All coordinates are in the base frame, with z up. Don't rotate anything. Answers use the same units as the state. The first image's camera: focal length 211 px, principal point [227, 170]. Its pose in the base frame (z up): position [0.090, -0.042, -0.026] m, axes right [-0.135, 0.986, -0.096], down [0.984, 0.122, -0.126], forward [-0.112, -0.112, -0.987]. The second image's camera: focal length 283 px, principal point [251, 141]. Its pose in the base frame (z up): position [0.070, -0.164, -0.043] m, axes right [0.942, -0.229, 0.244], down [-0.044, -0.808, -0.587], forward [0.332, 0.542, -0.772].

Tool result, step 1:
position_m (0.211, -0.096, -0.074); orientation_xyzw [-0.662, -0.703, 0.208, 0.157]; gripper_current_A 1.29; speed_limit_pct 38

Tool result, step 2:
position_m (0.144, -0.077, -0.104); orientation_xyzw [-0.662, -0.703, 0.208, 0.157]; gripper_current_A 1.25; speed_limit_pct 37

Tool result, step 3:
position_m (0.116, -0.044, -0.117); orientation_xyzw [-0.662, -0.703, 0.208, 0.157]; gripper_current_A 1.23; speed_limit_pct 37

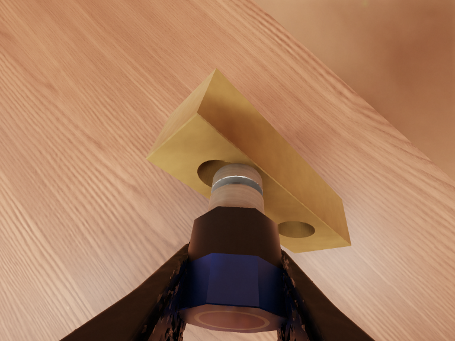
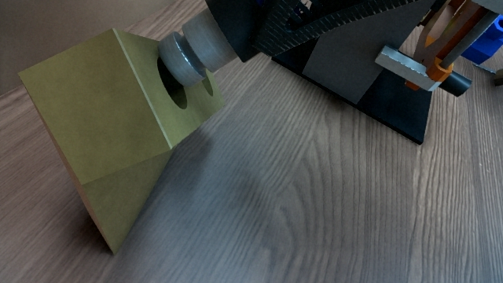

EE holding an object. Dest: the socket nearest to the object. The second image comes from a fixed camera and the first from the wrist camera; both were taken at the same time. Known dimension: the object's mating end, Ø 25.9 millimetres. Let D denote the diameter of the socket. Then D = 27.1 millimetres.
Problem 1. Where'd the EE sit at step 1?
(0.211, -0.096, -0.074)
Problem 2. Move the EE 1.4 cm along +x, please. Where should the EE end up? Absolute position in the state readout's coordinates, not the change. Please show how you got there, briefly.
Now at (0.116, -0.044, -0.117)
Move by (0.014, 0.000, 0.000)
x: 0.116 + 0.014 = 0.130
y: -0.044 + 0.000 = -0.044
z: -0.117 + 0.000 = -0.117
Final answer: (0.130, -0.044, -0.117)
